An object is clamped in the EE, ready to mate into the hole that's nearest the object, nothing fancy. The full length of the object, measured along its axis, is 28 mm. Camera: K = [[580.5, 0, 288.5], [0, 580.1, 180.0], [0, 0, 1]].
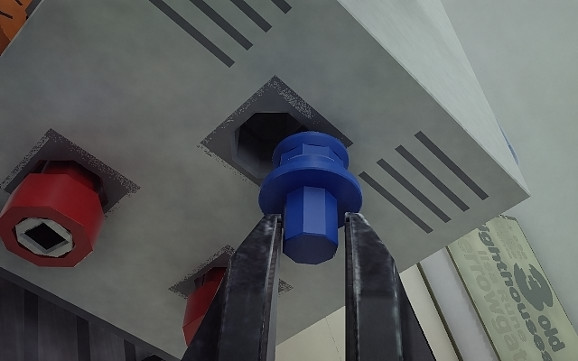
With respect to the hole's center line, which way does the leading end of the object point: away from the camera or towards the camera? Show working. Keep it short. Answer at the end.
If it were straight, the object would be seen about 37° from end-on
It's seen about 45° from end-on
Its back end leans 45 - 37 = 8° away from the camera, so its leading end points towards the camera
Final answer: Towards
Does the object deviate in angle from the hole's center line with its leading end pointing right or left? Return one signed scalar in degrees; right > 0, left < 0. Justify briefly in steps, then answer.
Leading end at (310, 153)
20 mm back along its center line: (310, 219)
If it were straight, that would be at (312, 210)
The difference has a component of 1.5 px left
At about 4.67 px/mm, that's 1.5 / 4.67 = 0.3 mm
Its back end leans asin(0.3 / 20) = 1° that way, so its leading end points right
Final answer: +1
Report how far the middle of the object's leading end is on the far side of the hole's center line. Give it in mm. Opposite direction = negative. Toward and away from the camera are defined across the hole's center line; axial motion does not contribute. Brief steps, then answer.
Leading end at (310, 153), hole at (272, 145)
Gap along the axis ≈ 6.1 mm
Pushed straight in, it lands at (310, 138)
Its miss has a component of 7.4 px towards the camera
Scale that way ≈ 3.26 px/mm
Offset = 7.4 / 3.26 = 2.3 mm
Final answer: -2.3
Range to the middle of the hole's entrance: 14.5 cm
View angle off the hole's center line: 36 degrees
